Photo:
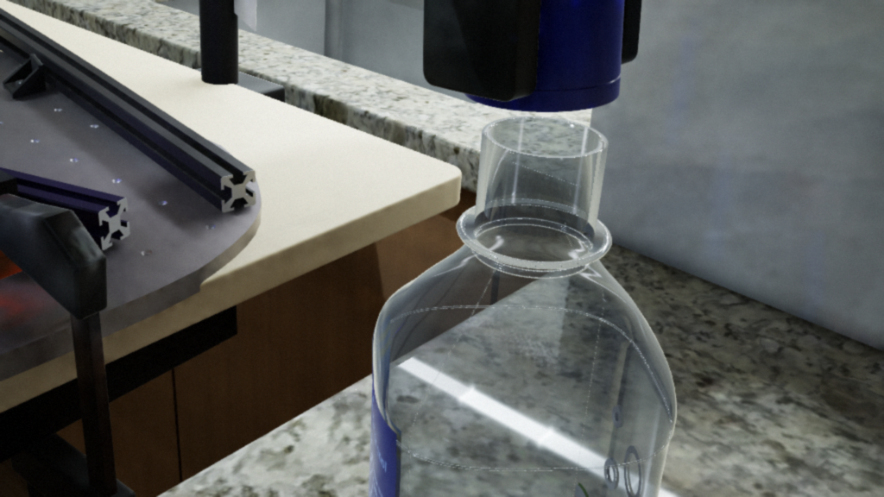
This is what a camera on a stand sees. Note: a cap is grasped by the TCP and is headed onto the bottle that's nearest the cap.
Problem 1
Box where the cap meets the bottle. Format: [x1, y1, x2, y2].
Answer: [410, 0, 640, 230]
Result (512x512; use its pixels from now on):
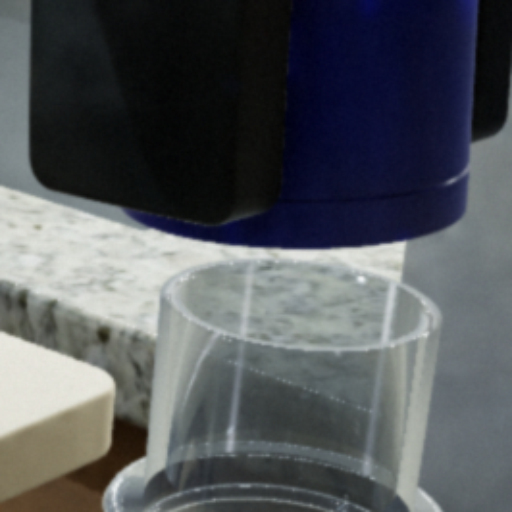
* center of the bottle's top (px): (300, 303)
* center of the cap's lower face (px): (290, 204)
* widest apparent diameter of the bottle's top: 283 px
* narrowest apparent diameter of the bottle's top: 93 px
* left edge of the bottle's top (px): (159, 289)
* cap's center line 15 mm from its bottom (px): (297, 32)
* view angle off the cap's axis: 76°
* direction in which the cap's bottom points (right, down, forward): [0.00, 0.92, 0.40]
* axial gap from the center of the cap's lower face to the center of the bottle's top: 8.9 mm
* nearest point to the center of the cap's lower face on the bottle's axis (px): (311, 208)
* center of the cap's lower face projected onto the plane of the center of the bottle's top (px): (280, 299)
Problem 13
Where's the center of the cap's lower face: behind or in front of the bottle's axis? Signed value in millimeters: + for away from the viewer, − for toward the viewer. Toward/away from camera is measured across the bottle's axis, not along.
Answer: +0.7
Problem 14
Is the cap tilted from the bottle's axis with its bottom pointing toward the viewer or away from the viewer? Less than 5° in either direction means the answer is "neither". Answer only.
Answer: neither
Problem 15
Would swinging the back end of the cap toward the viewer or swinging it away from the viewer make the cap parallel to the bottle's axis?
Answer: toward
